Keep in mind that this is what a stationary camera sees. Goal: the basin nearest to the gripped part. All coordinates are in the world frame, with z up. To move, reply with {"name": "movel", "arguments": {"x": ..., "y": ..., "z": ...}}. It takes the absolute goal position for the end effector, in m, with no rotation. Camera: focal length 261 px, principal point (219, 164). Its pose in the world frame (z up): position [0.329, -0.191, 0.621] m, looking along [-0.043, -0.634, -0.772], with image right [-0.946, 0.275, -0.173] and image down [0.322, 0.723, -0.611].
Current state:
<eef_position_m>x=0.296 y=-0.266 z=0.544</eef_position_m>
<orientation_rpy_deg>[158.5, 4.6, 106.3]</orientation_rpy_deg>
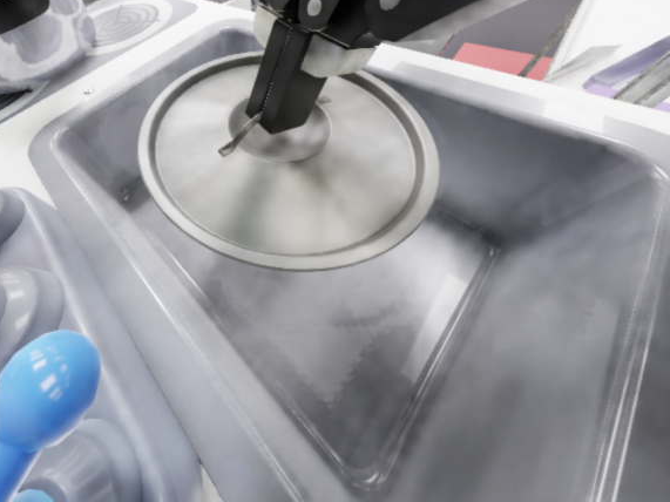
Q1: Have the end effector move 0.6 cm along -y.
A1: {"name": "movel", "arguments": {"x": 0.296, "y": -0.272, "z": 0.544}}
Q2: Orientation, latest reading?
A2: [158.5, 4.6, 106.3]
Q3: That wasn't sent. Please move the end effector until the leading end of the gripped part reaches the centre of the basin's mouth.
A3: {"name": "movel", "arguments": {"x": 0.298, "y": -0.267, "z": 0.537}}
